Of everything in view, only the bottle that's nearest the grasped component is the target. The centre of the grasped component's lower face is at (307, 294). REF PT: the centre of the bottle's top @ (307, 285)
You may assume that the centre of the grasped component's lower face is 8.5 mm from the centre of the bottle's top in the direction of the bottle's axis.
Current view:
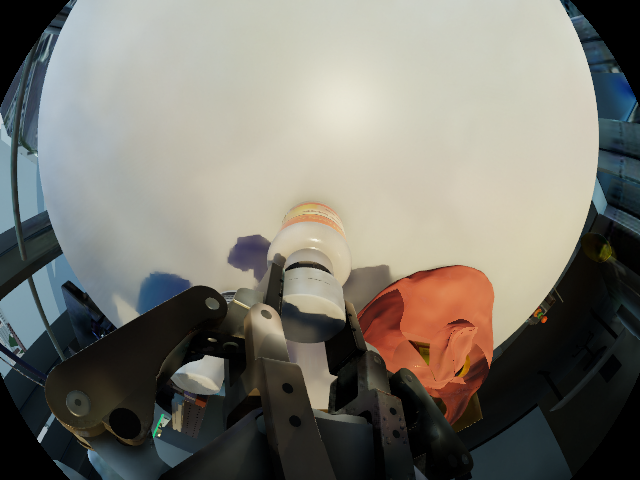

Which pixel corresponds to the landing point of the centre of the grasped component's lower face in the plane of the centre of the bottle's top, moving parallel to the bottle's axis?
(308, 286)
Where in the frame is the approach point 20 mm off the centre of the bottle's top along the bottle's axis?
(305, 306)
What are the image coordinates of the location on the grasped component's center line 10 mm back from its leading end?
(306, 308)
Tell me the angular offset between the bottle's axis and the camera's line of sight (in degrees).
33
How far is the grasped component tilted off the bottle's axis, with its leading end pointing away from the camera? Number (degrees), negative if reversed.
-11
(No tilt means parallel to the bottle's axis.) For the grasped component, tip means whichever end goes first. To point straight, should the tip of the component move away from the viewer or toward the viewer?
away
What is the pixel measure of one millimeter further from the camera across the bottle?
1.5
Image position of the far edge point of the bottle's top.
(305, 306)
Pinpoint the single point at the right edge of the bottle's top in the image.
(334, 287)
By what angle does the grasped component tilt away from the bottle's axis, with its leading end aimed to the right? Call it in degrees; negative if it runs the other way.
+1
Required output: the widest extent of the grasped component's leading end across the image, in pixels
71
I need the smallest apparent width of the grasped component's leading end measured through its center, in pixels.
49
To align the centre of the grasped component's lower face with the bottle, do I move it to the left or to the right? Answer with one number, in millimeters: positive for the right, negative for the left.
-0.7
